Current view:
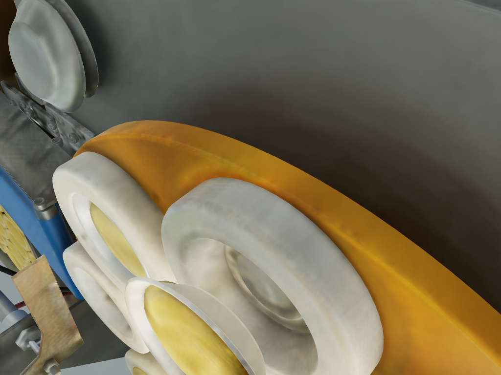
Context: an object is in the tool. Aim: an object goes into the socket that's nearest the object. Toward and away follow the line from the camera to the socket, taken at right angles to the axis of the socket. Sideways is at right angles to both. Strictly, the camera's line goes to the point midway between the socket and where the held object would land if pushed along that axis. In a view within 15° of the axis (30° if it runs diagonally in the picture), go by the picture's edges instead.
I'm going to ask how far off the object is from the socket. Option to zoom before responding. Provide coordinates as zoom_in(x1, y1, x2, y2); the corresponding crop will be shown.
zoom_in(110, 105, 380, 375)
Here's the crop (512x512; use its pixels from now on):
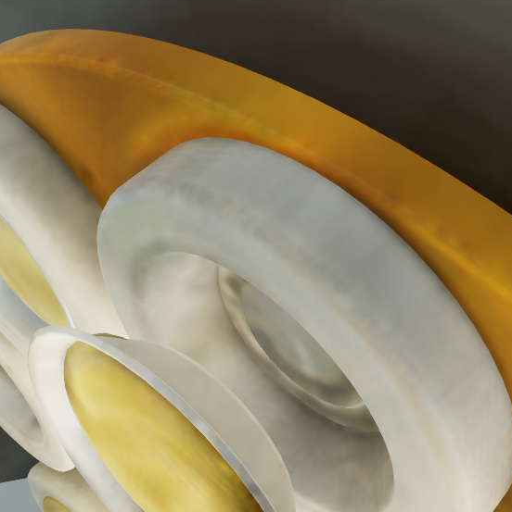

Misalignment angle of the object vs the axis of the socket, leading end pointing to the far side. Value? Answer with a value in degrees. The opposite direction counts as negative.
3

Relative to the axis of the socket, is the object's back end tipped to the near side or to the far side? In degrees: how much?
3° to the near side

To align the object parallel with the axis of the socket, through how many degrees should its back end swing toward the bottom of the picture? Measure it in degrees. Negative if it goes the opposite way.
-2

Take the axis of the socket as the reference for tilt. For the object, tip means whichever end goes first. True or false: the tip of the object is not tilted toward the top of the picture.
False
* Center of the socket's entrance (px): x=258, y=388
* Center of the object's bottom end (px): x=204, y=431
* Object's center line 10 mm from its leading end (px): x=171, y=466
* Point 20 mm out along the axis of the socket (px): x=192, y=452
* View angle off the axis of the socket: 67°
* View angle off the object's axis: 68°
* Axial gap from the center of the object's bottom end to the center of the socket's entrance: 15.3 mm
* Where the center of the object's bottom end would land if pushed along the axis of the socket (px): x=255, y=383
